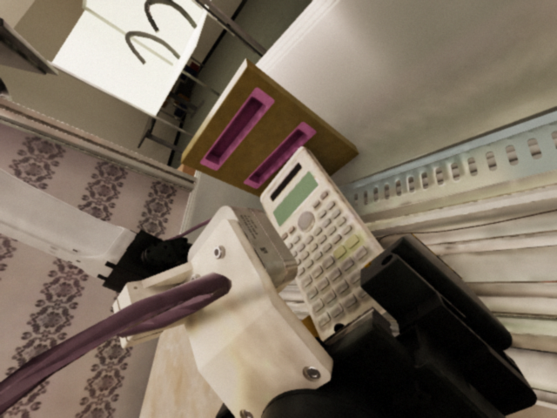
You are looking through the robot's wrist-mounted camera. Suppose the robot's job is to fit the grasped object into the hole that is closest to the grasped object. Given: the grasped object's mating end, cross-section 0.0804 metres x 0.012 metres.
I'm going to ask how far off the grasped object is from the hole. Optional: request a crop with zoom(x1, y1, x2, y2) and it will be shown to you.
zoom(170, 90, 450, 370)
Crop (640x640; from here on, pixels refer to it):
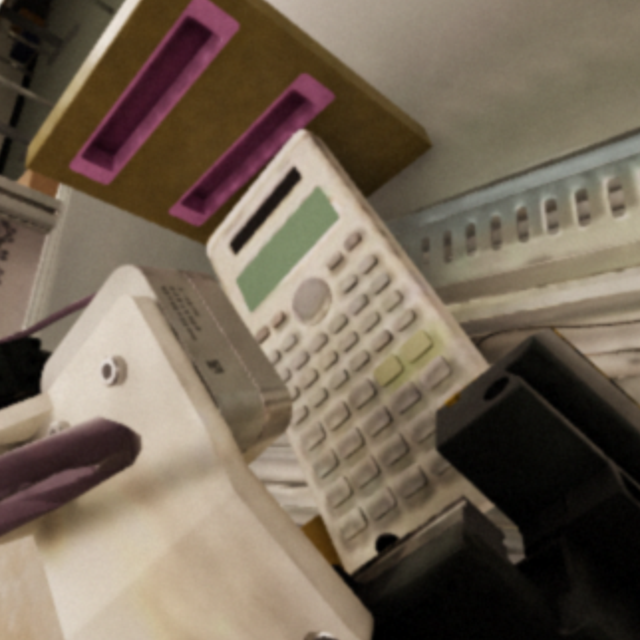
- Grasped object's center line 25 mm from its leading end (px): (275, 223)
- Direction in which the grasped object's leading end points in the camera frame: [-0.33, -0.68, 0.65]
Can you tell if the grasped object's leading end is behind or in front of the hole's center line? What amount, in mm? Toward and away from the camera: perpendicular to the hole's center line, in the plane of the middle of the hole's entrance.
14 mm behind
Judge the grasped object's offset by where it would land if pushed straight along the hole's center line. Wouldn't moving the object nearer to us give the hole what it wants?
Yes
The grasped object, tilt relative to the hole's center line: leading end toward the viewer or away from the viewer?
Away
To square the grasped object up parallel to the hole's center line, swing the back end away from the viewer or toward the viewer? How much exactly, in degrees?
5 deg away
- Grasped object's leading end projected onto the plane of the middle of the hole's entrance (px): (254, 178)
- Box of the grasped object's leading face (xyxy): [205, 127, 314, 247]
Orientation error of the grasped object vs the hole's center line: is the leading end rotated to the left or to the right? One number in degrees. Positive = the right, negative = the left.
-13
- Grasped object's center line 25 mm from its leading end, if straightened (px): (264, 229)
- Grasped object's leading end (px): (257, 191)
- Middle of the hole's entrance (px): (244, 159)
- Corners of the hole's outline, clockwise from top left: (292, 88), (320, 107), (206, 216), (179, 203)
